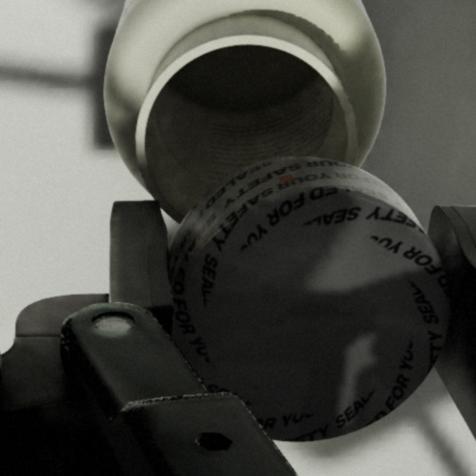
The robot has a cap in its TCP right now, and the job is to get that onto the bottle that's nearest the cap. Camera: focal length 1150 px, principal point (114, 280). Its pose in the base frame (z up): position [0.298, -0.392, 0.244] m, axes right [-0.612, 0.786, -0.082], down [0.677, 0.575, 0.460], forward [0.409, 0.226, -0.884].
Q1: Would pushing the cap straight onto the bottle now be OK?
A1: No. Tilt the cap's back end 6° to the left, pivoting on its leading end. Move the cap 4.9 mm to the left and 19.7 mm toward the viewer. Then slide it straight on.
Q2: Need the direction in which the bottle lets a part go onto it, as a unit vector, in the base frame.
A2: [0.00, 0.00, -1.00]
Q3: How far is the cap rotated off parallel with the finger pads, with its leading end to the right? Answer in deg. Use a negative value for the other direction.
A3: 0
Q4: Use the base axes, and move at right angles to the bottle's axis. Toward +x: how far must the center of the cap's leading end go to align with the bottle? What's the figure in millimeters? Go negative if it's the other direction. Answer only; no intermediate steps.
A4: -10.2
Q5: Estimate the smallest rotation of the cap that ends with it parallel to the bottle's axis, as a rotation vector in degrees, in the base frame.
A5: [3, 6, 0]
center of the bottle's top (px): (245, 144)
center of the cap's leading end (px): (289, 270)
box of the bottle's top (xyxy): [134, 35, 357, 244]
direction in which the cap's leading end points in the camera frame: [-0.02, -0.42, 0.91]
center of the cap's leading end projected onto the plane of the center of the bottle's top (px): (288, 260)
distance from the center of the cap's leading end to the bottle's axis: 20.3 mm
